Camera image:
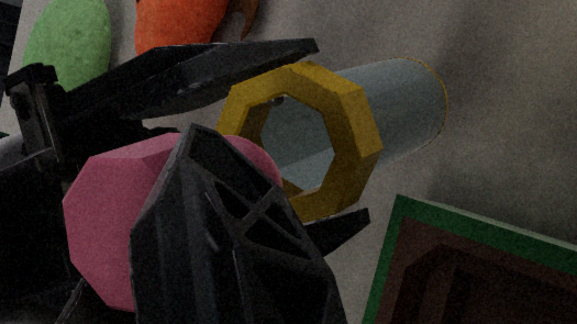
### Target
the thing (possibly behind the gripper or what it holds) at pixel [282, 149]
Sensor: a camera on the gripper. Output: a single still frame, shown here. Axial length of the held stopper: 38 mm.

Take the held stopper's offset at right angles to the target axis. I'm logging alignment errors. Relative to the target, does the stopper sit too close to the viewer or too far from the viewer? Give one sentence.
It sits too close to the viewer.
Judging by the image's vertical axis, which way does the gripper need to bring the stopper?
Up
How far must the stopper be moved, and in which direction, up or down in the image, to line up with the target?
4.0 mm up
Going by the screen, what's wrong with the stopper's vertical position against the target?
It's low
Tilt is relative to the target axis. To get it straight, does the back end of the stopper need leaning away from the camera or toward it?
Toward the camera
